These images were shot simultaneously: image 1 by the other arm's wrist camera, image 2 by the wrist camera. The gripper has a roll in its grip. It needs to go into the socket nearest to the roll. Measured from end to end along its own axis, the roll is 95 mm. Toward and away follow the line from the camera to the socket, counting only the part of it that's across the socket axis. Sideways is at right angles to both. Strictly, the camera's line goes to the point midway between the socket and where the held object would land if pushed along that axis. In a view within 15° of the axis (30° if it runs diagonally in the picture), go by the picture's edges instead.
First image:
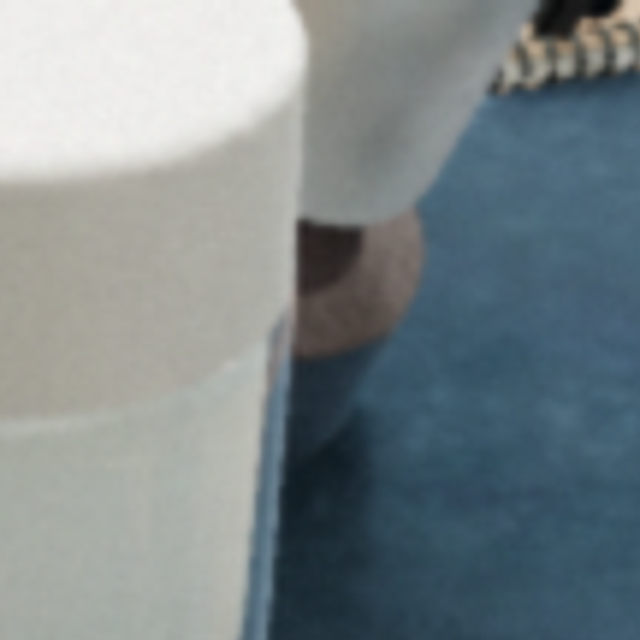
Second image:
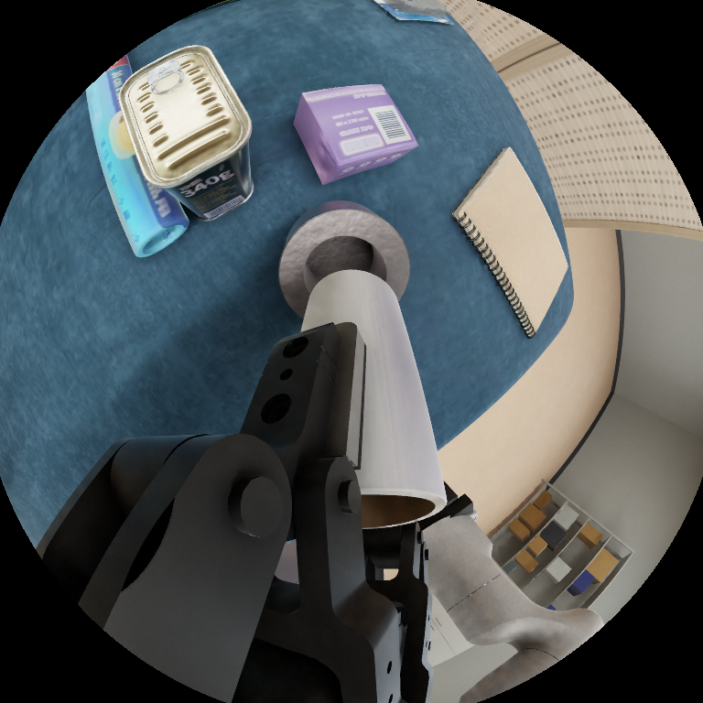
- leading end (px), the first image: (331,133)
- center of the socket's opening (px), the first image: (255,208)
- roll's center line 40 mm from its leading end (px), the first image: (395,15)
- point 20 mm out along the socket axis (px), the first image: (286,147)
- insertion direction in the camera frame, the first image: [-0.27, 0.44, 0.86]
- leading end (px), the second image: (353,312)
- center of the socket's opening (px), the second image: (346,276)
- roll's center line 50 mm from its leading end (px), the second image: (356,387)
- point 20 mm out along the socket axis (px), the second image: (350,291)
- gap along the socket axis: 29.7 mm
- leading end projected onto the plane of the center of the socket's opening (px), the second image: (346,286)
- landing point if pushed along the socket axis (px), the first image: (284,224)
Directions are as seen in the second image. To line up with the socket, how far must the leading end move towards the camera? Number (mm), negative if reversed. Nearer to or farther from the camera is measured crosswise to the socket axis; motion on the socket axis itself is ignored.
7.0
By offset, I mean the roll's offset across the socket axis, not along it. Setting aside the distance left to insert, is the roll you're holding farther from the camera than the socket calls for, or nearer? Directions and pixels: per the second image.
Farther
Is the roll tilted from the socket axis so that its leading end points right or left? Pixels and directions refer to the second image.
right
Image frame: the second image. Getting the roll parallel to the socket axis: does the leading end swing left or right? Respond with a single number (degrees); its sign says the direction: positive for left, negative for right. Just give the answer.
7
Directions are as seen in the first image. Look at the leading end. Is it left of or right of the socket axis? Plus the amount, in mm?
right, 7.1 mm
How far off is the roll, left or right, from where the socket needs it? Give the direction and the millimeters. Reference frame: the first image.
7.1 mm right
